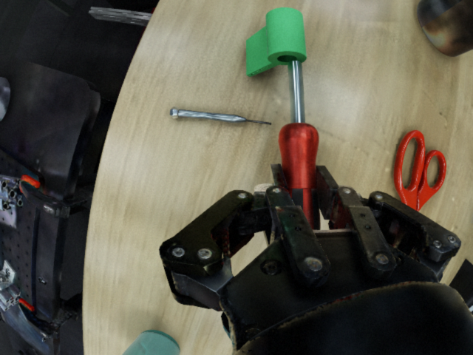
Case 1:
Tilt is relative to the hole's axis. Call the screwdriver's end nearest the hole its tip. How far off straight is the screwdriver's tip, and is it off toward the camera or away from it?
7°, away from the camera
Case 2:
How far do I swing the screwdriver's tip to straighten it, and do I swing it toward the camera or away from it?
7°, toward the camera
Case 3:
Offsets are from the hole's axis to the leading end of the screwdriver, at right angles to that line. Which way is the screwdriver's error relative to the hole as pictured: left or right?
Right
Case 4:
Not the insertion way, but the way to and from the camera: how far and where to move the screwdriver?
6.3 mm closer to the camera
